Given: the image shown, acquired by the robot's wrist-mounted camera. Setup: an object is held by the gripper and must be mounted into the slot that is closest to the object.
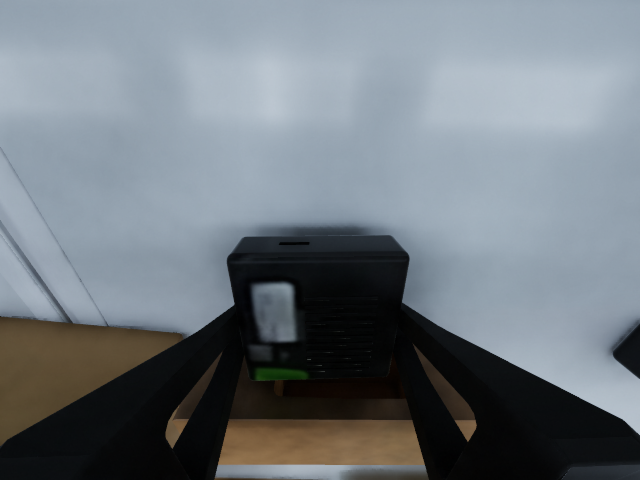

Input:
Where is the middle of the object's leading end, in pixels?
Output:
[318, 362]
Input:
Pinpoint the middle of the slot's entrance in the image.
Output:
[347, 369]
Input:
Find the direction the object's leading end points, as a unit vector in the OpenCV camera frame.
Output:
[0.00, 0.92, 0.40]
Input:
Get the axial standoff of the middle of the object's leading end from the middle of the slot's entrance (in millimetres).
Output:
4.2
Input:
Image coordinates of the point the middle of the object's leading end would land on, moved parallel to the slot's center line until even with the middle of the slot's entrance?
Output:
[318, 366]
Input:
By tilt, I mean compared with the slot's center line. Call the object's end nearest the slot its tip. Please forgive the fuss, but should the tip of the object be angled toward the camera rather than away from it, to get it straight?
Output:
No
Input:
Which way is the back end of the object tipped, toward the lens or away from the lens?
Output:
Away from the lens
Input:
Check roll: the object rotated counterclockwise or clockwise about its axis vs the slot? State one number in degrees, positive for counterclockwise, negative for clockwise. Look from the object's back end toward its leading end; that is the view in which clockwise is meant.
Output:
1.2
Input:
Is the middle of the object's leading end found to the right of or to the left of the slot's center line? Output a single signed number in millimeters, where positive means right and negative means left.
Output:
-15.6
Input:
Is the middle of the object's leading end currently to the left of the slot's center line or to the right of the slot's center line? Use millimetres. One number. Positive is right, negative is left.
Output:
-15.6
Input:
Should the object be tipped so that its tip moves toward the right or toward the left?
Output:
Its tip should move toward the left.
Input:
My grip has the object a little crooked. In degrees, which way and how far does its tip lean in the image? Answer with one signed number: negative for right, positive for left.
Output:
-1.9°
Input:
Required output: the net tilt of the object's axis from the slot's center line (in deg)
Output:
4.9
